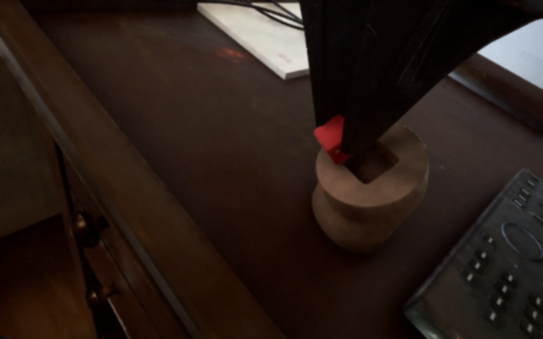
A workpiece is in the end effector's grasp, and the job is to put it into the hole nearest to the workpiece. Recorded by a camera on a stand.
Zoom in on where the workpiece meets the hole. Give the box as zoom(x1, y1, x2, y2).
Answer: zoom(240, 90, 420, 270)
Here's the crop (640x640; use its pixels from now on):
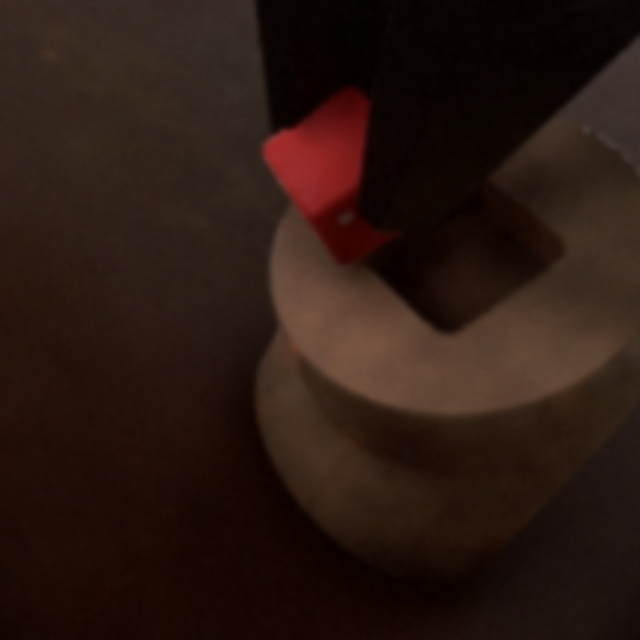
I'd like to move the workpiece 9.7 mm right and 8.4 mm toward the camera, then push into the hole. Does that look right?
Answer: Not yet. Tilt the workpiece's rear end 9 degrees right and 6 degrees away from the camera, pivoting on its leading end. Turn it 10 degrees counterclockwise, as seen from its rear end. Then make that move, and slide it straight in.
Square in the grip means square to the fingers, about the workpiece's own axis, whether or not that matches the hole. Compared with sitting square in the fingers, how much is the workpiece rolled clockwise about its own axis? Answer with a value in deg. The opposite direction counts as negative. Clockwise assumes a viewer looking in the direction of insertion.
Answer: 11
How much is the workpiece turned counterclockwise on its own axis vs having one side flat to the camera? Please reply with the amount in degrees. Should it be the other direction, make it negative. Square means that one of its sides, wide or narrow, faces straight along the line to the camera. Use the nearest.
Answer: 3
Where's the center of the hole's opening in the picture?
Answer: (457, 247)
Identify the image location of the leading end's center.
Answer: (365, 205)
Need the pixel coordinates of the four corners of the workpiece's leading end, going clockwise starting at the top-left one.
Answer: (294, 200), (386, 139), (441, 211), (343, 274)
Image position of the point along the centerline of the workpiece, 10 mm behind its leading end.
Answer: (340, 165)
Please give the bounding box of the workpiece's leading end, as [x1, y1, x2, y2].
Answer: [294, 139, 441, 274]
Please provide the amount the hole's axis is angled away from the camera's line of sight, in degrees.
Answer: 37 degrees
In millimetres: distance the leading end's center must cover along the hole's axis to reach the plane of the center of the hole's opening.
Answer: 1.7 mm
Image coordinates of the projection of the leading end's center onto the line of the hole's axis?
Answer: (455, 239)
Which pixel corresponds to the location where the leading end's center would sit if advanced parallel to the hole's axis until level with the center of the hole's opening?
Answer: (367, 213)
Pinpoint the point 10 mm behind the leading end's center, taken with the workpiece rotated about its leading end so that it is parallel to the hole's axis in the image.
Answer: (351, 154)
